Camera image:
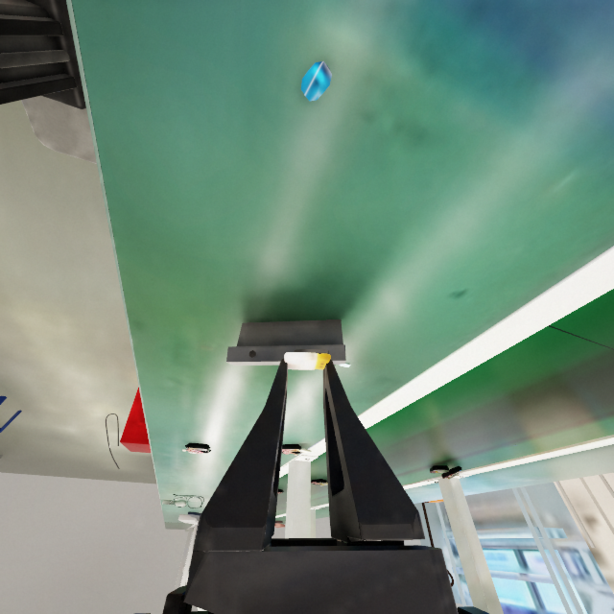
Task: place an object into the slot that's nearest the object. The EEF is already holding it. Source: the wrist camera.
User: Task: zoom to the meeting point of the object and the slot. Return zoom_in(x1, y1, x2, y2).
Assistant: zoom_in(260, 310, 360, 410)
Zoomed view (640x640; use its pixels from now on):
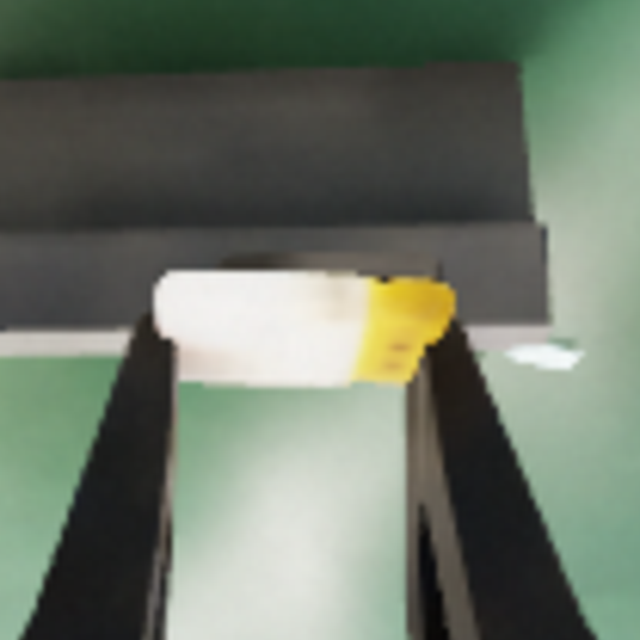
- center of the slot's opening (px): x=328, y=276
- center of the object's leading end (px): x=293, y=369
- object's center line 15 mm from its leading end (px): x=302, y=317
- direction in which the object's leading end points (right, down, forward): [-0.05, 0.49, 0.87]
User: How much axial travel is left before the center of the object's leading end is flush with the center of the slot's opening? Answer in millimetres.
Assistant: Can't tell exactly from nearly end-on: probably 23 to 43 mm. A look from the side would settle it.
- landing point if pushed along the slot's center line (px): x=317, y=409
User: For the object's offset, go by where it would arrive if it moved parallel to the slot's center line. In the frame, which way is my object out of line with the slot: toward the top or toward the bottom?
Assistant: bottom
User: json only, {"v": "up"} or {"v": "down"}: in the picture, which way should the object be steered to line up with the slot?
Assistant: {"v": "up"}
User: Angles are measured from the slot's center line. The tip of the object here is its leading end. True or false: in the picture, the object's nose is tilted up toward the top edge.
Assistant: False
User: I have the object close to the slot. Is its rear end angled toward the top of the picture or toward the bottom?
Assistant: Top
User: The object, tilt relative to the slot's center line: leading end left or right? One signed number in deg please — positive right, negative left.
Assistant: -8
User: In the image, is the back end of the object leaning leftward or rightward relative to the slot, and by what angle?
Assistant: Rightward, 8°
